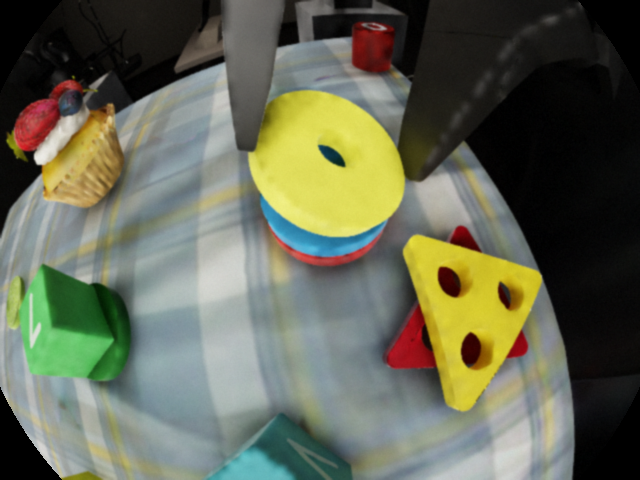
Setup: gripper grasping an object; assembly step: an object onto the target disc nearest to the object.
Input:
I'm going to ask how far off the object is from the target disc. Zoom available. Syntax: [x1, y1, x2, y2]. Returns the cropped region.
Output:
[220, 30, 460, 270]
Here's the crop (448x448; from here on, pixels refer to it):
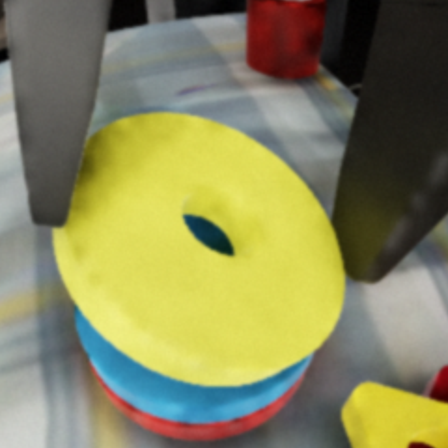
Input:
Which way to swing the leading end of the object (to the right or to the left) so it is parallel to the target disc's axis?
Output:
Right
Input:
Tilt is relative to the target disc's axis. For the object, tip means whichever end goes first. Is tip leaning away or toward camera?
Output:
away
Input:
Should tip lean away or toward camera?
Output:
toward
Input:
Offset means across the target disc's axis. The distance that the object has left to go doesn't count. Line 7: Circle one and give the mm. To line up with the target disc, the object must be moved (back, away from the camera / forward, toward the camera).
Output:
Back, away from the camera, 0.7 mm
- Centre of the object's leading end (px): (198, 247)
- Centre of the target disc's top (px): (199, 287)
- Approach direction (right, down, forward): [0.05, 0.41, 0.91]
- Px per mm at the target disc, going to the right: 5.9
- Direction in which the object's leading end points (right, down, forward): [-0.40, 0.27, 0.88]
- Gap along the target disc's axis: 10.8 mm
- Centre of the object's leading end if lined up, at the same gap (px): (197, 244)
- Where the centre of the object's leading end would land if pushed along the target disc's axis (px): (200, 290)
